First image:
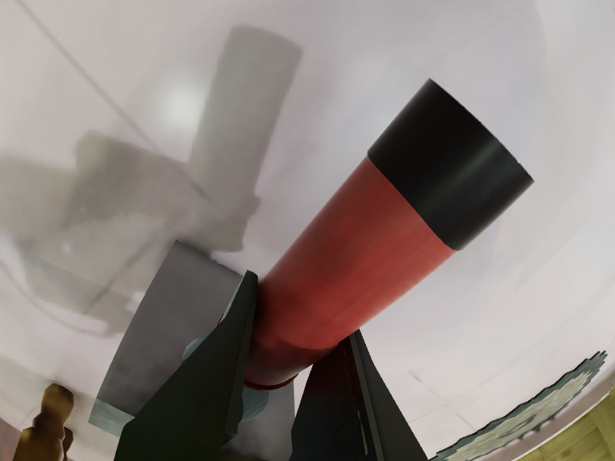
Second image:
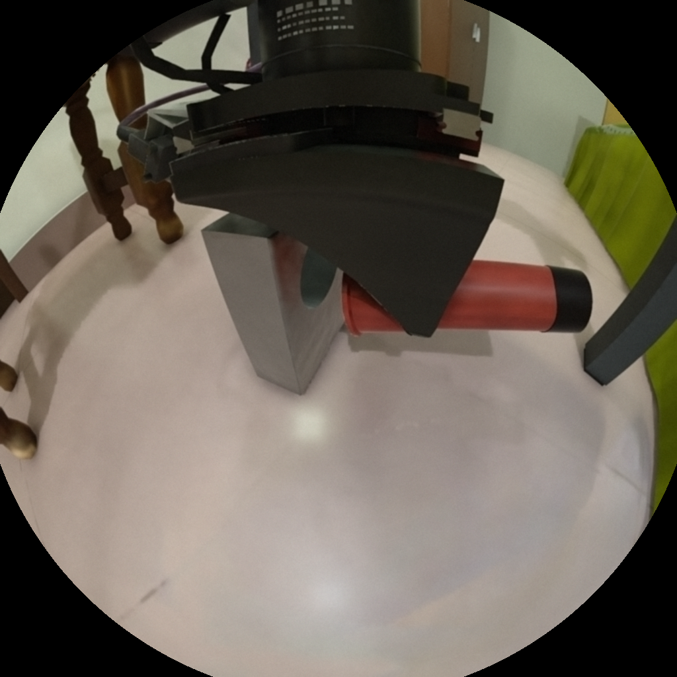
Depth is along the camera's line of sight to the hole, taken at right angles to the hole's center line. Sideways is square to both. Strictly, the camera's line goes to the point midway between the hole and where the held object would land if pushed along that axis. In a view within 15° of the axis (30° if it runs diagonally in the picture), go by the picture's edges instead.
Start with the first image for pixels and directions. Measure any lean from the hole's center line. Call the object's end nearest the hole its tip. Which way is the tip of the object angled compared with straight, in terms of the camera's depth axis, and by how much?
Away from the camera, 17°

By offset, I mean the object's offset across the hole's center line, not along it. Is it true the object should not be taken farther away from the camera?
Yes
